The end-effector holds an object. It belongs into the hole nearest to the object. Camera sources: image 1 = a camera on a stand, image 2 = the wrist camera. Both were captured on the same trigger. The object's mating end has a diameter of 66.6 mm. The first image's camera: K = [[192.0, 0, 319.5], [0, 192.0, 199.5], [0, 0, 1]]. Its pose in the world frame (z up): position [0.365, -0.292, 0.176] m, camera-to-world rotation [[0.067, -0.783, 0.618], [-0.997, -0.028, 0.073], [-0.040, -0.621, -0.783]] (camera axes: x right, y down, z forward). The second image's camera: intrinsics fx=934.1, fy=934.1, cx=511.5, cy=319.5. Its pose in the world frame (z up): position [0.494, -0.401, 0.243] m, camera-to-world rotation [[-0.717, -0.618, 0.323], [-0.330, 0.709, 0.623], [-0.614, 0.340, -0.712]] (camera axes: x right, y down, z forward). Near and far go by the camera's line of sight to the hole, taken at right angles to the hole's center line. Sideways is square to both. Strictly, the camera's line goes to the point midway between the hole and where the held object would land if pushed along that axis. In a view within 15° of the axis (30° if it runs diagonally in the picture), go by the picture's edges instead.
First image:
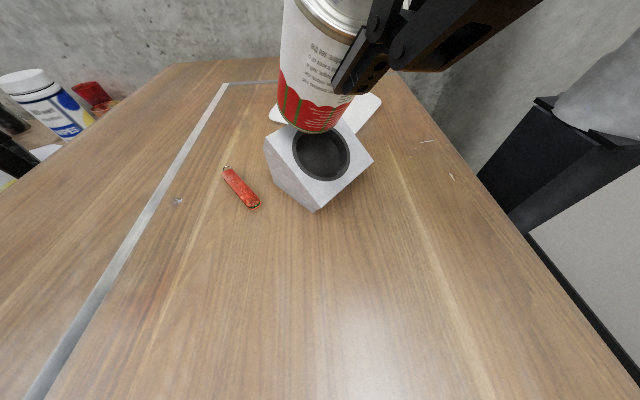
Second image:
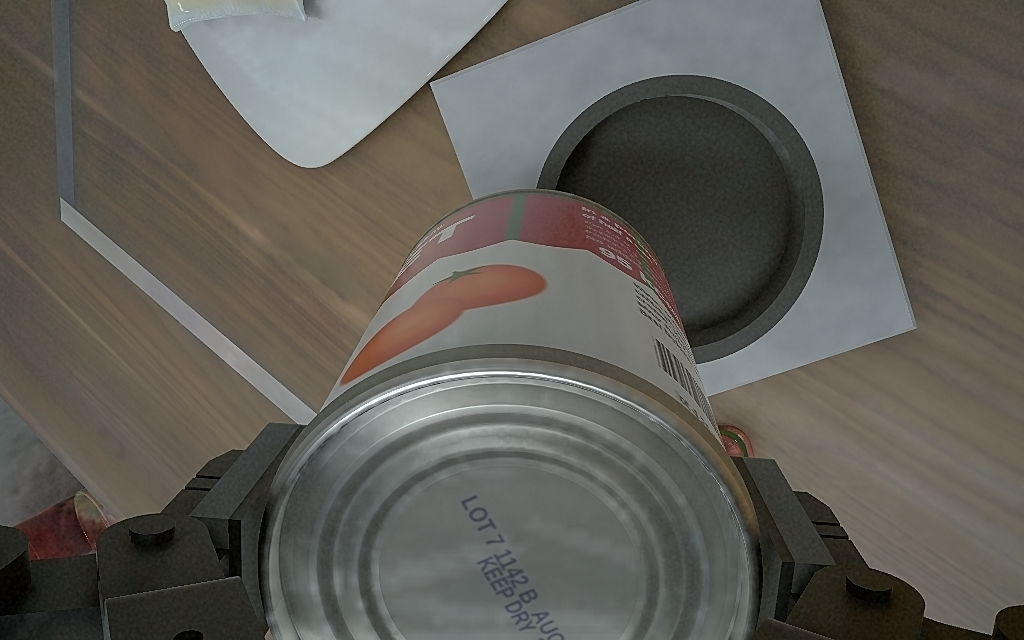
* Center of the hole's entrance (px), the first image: (322, 151)
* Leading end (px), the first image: (310, 103)
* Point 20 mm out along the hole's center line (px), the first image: (329, 144)
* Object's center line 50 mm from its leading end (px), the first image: (324, 62)
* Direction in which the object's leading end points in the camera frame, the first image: [-0.27, 0.13, 0.96]
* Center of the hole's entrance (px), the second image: (676, 224)
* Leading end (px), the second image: (531, 329)
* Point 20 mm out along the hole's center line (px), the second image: (684, 233)
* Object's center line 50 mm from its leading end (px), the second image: (522, 424)
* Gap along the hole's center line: 43 mm
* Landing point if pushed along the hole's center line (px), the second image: (540, 296)
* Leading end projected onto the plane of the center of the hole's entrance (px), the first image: (298, 126)

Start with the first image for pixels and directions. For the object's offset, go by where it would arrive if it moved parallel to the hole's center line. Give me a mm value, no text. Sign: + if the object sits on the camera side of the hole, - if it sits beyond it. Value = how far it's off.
-7

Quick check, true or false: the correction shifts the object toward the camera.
True

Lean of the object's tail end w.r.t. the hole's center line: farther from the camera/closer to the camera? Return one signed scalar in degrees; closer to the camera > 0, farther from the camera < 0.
6.9

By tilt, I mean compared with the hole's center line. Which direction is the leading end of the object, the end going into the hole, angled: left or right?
right

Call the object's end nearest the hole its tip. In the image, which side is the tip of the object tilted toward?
Right
